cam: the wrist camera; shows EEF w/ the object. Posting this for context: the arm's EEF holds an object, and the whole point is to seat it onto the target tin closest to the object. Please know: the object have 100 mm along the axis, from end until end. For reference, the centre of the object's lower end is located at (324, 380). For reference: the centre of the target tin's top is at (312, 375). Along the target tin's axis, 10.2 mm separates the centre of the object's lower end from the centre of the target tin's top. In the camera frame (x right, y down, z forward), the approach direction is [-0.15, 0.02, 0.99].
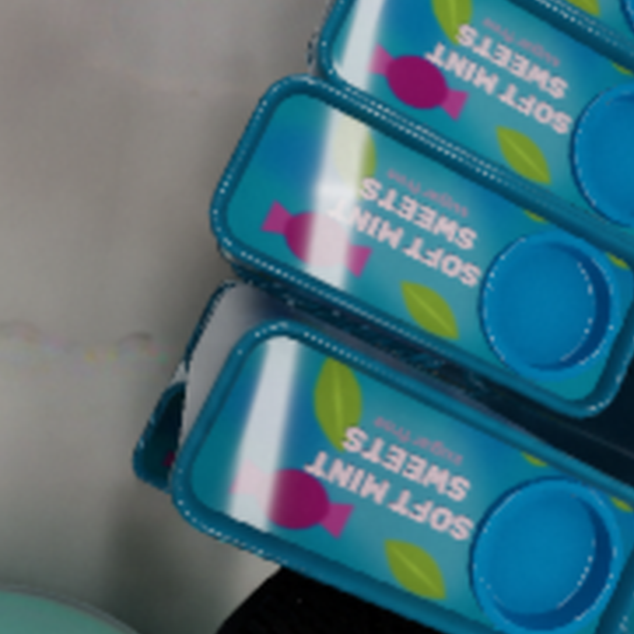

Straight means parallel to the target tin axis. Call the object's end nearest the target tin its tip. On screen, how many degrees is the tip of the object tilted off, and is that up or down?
3°, up
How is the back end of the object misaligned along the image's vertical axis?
Tilted down
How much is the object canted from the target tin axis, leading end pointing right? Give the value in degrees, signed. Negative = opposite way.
-3
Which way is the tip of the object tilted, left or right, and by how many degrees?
Left, 3 degrees
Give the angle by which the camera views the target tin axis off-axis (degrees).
12 degrees
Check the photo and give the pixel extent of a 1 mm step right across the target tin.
3.0
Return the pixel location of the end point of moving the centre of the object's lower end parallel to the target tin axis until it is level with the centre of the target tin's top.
(320, 375)
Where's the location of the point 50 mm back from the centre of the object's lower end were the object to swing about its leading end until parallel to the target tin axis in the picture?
(354, 415)
